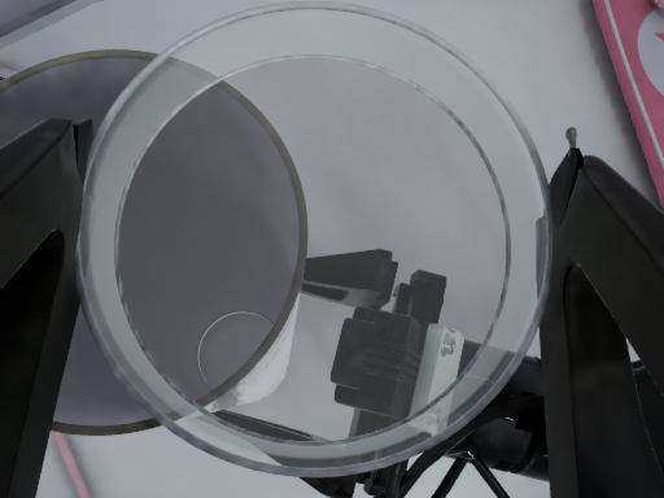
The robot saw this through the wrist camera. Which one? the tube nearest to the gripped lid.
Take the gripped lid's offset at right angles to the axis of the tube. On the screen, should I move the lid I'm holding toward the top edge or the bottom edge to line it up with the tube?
top
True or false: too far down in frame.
True
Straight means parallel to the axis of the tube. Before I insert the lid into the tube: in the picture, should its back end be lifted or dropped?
Lifted
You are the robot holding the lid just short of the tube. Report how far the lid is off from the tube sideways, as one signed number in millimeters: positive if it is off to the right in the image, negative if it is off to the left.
+33.3 mm
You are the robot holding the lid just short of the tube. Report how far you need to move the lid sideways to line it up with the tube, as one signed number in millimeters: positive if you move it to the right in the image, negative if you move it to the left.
-33.3 mm
